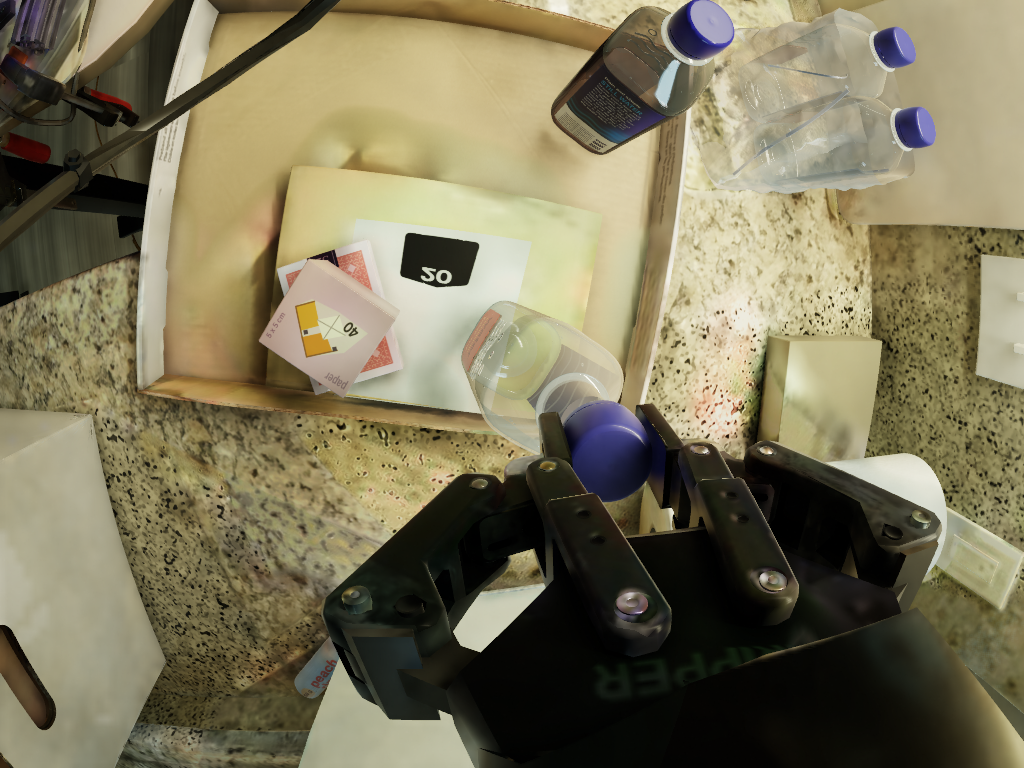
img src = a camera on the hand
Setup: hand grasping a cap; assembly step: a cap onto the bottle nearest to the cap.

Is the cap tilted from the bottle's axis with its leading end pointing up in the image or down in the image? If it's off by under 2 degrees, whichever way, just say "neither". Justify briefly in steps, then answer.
Leading end at [598, 437]
20 mm back along its center line: [609, 464]
If it were straight, that would be at [620, 458]
The difference has a component of 5.1 px down in the image
At about 2.9 px/mm, that's 5.1 / 2.9 = 1.8 mm
Its rear end leans asin(1.8 / 20) = 5° that way, so its leading end points up in the image
So: Up

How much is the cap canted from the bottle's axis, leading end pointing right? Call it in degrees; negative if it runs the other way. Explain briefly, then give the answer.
Leading end at [598, 437]
20 mm back along its center line: [609, 464]
If it were straight, that would be at [620, 458]
The difference has a component of 9.9 px left
At about 2.91 px/mm, that's 9.9 / 2.91 = 3.4 mm
Its rear end leans asin(3.4 / 20) = 10° that way, so its leading end points right
So: +10

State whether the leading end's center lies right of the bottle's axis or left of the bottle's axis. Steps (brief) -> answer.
Leading end at [598, 437], bottle at [588, 425]
Gap along the axis ≈ 16.3 mm
Pushed straight on, it lands at [584, 422]
Its miss has a component of 4.0 px left
Scale that way ≈ 2.45 px/mm
Offset = 4.0 / 2.45 = 1.6 mm
So: Left
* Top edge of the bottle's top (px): [589, 396]
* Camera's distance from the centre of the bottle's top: 18.6 cm
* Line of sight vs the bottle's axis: 27 degrees
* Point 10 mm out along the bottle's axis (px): [596, 433]
